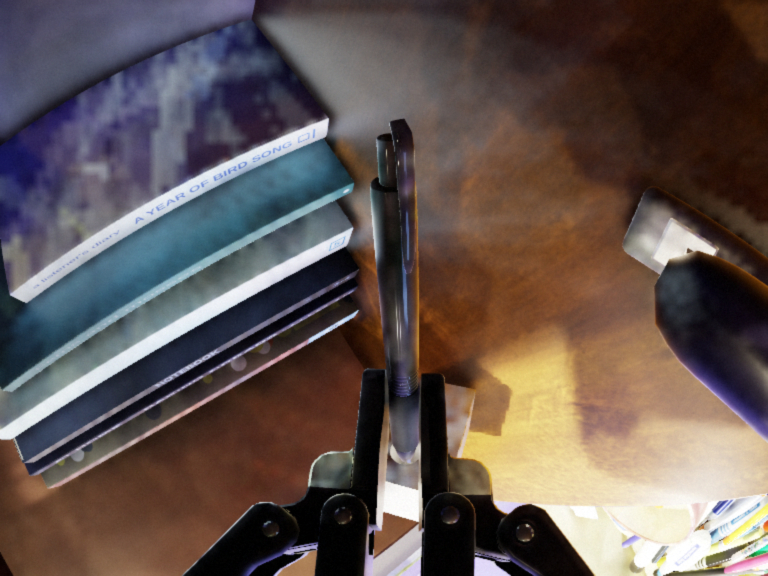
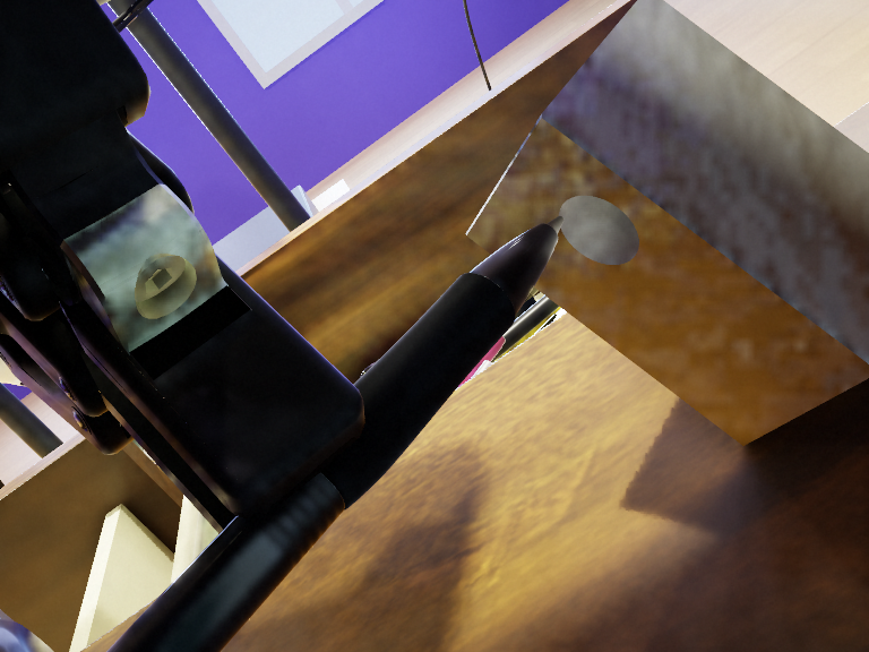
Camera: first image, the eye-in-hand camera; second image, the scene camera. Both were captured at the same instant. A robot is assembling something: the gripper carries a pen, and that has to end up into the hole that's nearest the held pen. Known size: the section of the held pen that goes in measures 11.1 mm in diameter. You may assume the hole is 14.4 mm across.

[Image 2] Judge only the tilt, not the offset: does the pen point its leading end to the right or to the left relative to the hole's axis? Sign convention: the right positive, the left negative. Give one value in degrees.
+4
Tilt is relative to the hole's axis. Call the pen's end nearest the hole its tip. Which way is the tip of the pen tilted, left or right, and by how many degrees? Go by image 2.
Right, 4 degrees
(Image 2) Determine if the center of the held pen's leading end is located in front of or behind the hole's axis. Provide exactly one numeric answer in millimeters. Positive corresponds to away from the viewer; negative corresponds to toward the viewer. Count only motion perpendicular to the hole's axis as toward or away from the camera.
+2.0
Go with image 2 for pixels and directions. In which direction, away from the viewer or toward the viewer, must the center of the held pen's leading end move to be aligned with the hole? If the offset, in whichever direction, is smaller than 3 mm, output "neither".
neither
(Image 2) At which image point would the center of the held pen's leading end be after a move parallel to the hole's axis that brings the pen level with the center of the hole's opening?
(563, 215)
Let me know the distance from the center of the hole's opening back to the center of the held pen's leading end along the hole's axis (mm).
0.6 mm
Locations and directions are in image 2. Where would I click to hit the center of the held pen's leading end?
(561, 218)
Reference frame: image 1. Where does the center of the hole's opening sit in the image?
(405, 451)
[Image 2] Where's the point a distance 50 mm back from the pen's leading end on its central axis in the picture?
(369, 428)
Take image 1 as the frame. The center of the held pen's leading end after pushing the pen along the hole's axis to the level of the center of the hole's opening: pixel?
(406, 462)
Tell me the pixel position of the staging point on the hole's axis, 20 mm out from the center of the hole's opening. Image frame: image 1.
(405, 427)
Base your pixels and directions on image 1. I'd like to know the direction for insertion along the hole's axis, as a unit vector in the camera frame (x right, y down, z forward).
[0.06, 0.82, 0.58]
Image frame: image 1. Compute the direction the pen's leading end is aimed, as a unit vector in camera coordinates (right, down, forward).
[0.06, 0.77, 0.64]
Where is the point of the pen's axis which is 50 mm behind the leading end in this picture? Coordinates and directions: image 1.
(403, 402)
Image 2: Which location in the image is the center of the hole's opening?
(598, 231)
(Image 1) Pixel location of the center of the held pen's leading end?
(406, 462)
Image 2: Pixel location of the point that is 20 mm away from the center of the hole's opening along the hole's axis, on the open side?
(539, 313)
